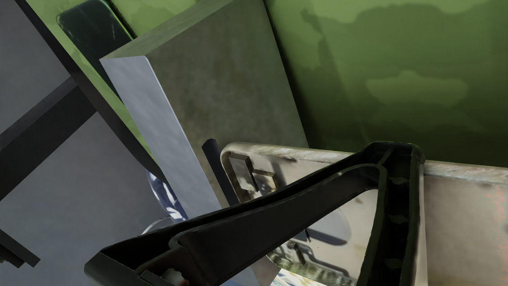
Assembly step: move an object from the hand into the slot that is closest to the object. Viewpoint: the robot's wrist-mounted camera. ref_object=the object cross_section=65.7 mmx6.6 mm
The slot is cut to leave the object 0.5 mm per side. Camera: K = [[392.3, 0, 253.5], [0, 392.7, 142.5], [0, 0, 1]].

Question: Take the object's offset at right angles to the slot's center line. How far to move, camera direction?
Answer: 2.3 mm toward the camera.
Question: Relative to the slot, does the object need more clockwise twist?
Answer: No.
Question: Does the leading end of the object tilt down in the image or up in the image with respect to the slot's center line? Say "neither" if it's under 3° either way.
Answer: neither
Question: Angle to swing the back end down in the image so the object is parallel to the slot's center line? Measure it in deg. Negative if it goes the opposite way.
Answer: 0
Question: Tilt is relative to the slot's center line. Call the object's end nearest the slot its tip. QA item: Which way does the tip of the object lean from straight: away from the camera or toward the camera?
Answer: The tip leans 4° away from the camera.
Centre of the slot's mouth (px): (236, 203)
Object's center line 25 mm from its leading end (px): (292, 217)
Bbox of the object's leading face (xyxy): [217, 150, 270, 254]
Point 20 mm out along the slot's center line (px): (273, 212)
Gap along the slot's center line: 3.9 mm
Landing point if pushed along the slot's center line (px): (239, 203)
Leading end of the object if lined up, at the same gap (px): (243, 204)
